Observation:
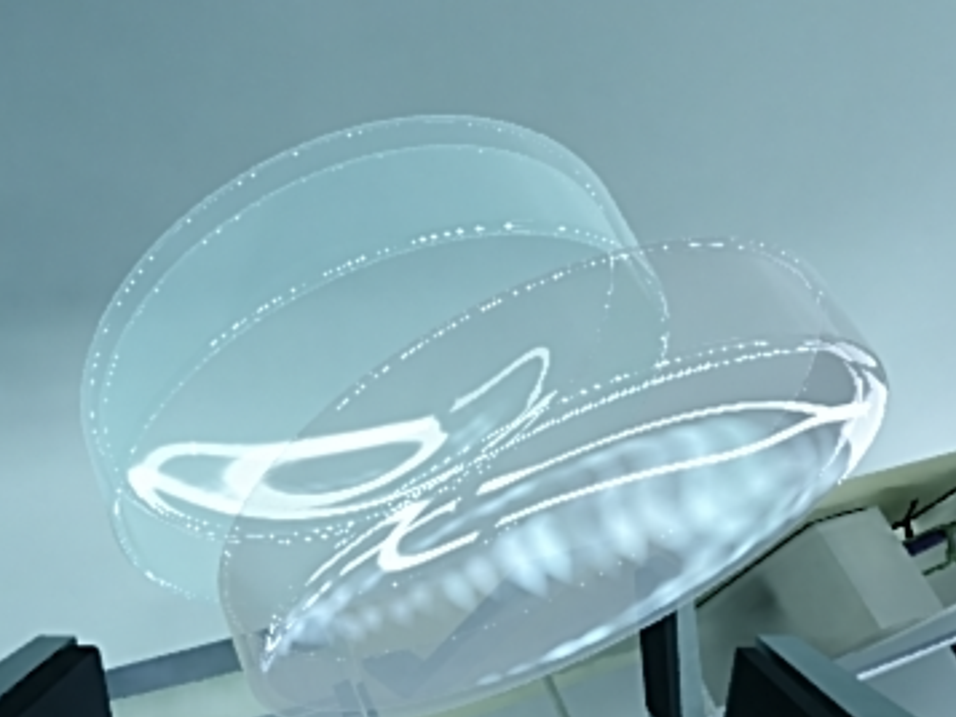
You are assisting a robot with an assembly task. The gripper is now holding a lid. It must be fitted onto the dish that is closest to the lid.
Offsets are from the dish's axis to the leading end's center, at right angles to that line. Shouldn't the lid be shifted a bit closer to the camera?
Yes

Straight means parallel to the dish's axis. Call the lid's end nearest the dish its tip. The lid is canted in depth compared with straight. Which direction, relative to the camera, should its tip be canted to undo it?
Toward the camera

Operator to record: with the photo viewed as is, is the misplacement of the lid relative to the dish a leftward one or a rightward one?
Rightward

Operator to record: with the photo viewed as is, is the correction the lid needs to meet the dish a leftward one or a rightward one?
Leftward
